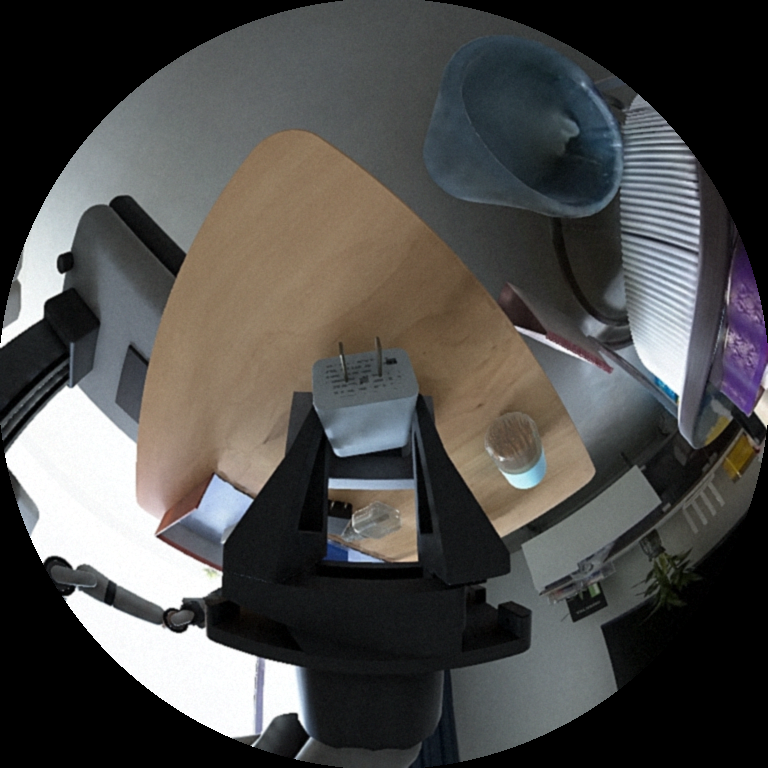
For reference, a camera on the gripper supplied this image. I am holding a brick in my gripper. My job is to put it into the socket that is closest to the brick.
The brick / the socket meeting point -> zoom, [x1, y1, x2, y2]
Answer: [270, 320, 460, 510]
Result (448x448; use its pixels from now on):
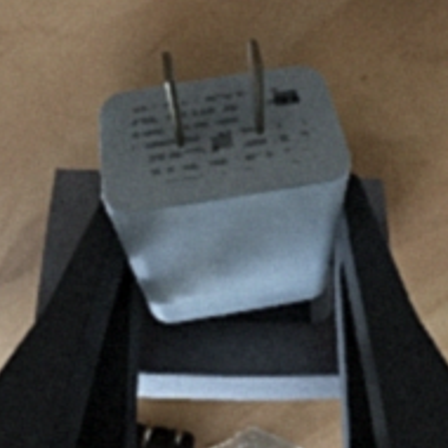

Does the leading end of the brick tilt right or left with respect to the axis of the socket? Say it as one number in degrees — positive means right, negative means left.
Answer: 6

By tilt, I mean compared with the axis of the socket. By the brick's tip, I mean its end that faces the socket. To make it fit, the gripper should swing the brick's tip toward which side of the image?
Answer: Left

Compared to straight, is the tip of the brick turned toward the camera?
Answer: Yes

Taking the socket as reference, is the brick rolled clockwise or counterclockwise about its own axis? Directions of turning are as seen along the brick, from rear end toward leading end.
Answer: counterclockwise

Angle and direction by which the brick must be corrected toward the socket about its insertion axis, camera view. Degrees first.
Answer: 10° clockwise
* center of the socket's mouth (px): x=246, y=269
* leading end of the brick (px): x=233, y=262
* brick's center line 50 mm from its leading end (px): x=218, y=124
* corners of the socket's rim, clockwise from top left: x=163, y=217, x=328, y=221, x=334, y=322, x=158, y=319
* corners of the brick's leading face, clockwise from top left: x=142, y=228, x=306, y=202, x=330, y=296, x=153, y=326
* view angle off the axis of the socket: 20 degrees
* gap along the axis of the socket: 5 mm
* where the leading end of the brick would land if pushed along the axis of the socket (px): x=232, y=270
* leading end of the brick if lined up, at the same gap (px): x=248, y=261
